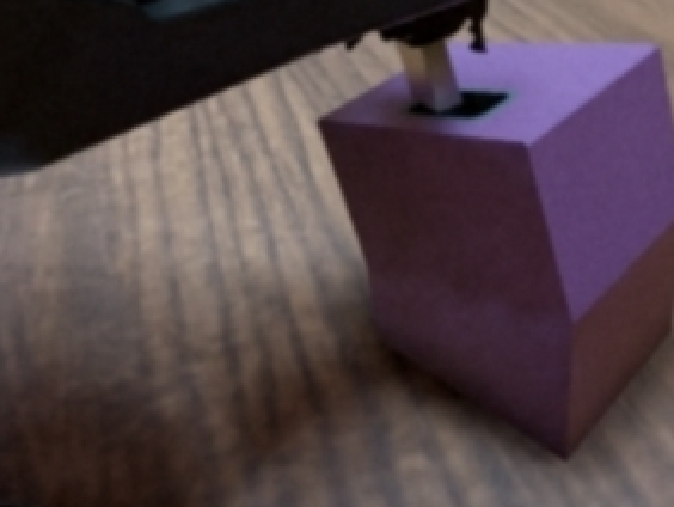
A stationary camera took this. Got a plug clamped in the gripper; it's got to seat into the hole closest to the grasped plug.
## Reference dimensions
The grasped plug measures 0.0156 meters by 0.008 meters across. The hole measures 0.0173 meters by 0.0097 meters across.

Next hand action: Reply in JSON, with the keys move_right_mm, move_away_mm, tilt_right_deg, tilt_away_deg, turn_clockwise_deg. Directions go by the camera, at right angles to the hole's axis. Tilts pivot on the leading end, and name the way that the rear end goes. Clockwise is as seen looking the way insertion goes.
{"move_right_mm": 3.2, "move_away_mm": -0.7, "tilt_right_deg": 0, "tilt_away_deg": 0, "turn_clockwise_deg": -22}
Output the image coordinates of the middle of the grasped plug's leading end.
(436, 99)
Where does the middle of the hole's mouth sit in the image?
(457, 103)
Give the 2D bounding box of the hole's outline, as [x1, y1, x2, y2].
[402, 88, 514, 119]
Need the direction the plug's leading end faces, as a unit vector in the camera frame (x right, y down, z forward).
[0.25, 0.91, 0.34]
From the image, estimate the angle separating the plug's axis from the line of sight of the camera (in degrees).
71°
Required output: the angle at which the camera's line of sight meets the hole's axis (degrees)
70°
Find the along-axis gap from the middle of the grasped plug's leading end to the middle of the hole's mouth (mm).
1 mm
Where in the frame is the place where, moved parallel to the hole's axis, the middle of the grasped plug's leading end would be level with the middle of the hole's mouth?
(439, 107)
